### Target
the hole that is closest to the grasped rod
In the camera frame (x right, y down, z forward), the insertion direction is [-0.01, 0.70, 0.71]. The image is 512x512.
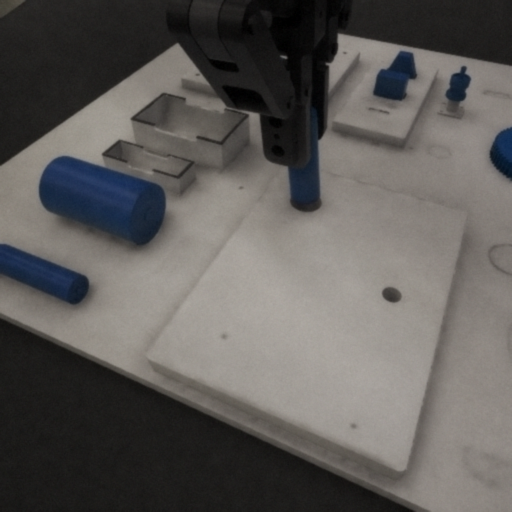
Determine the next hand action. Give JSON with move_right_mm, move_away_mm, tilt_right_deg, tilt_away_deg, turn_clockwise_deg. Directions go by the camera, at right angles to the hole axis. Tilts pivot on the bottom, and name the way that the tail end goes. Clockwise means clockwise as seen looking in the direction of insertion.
{"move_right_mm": 0.6, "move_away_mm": -0.3, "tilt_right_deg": 7, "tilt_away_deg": 6, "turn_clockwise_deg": 0}

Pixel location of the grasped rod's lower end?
(305, 195)

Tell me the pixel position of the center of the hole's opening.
(306, 201)

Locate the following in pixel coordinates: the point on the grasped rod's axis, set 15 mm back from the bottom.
(304, 174)

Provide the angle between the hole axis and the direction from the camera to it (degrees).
51°

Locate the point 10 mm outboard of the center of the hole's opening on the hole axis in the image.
(307, 186)

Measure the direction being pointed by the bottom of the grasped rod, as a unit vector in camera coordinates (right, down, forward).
[0.12, 0.64, 0.76]

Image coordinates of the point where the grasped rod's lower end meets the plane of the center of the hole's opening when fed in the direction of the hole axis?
(304, 201)

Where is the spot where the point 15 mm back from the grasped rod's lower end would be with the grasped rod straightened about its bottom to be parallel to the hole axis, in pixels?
(307, 172)
